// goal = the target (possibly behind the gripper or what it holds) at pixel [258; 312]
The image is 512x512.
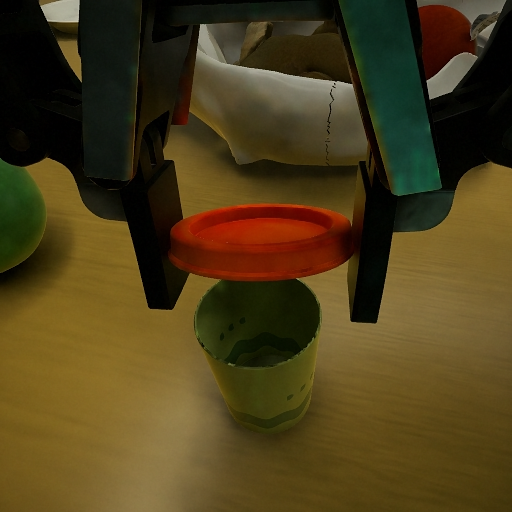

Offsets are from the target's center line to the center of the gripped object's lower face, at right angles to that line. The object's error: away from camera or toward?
Toward the camera.

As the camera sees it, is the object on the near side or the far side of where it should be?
the near side

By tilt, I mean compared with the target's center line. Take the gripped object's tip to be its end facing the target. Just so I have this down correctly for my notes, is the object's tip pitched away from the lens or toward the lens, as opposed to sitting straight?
Toward

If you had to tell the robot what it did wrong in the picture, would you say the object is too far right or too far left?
I'd say it's too far right.

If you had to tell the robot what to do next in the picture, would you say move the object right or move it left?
I'd say move it left.

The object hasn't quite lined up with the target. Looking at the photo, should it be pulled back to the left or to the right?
It should be pulled back to the left.
